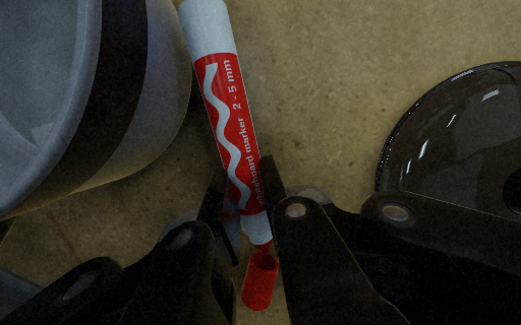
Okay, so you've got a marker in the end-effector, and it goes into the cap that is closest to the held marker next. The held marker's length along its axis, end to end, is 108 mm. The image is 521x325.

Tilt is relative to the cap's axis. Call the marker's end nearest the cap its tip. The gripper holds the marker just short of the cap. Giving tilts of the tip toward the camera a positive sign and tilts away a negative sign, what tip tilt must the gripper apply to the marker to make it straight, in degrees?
+11°
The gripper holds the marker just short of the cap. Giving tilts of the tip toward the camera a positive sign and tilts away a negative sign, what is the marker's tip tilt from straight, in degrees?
-11°
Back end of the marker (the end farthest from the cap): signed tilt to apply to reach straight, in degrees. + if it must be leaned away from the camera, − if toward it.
11°
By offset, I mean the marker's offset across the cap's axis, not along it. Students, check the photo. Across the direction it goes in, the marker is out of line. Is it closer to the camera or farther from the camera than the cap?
Closer
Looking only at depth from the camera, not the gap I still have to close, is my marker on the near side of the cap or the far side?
It's on the near side.
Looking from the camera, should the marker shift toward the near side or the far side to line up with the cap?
Far side
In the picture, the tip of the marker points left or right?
right
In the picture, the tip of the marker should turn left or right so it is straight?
left
